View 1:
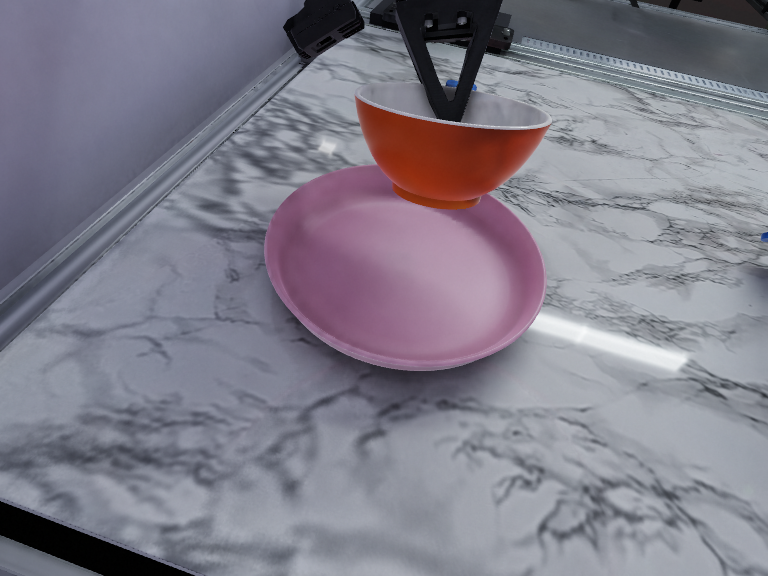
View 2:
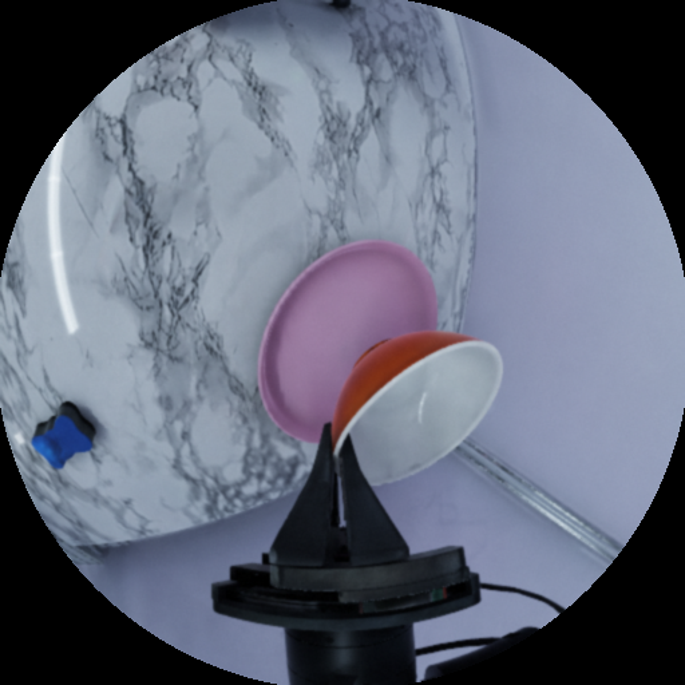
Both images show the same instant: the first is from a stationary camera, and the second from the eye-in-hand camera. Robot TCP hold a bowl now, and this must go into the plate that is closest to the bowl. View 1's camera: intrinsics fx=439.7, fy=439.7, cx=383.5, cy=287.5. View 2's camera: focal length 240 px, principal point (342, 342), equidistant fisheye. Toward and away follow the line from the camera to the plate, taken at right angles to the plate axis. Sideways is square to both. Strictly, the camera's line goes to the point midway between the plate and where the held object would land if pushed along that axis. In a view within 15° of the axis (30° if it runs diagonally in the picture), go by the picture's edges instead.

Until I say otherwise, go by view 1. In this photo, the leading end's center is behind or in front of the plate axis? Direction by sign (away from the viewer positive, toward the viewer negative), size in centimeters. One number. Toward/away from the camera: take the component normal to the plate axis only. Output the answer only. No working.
+1.51
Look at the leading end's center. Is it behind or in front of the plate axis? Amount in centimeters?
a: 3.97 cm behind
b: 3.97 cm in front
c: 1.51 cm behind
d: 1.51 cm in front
c
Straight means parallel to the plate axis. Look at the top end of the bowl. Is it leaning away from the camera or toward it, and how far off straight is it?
Away from the camera, 15 degrees
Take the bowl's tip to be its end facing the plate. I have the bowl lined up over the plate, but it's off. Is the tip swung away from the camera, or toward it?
Toward the camera.
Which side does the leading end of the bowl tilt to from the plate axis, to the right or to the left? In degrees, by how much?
3 degrees right
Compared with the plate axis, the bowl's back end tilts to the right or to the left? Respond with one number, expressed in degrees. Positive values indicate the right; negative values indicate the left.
-3
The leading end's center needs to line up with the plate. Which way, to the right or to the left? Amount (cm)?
1.00 cm left
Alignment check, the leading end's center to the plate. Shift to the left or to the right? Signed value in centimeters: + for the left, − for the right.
+1.00
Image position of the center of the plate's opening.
(408, 243)
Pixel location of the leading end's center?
(436, 191)
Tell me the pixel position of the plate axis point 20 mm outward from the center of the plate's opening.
(413, 221)
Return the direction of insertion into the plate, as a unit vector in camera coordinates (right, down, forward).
[-0.12, 0.66, 0.74]
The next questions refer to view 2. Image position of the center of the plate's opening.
(370, 356)
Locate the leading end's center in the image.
(387, 373)
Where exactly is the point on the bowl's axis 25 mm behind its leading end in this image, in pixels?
(404, 395)
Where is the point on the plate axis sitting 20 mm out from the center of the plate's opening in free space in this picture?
(385, 366)
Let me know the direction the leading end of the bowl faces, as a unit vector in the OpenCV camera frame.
[-0.33, -0.50, 0.80]
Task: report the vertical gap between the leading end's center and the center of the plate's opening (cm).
3.75
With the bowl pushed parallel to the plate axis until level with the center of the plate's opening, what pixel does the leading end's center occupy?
(356, 352)
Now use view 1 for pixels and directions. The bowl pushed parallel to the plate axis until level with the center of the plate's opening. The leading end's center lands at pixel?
(425, 233)
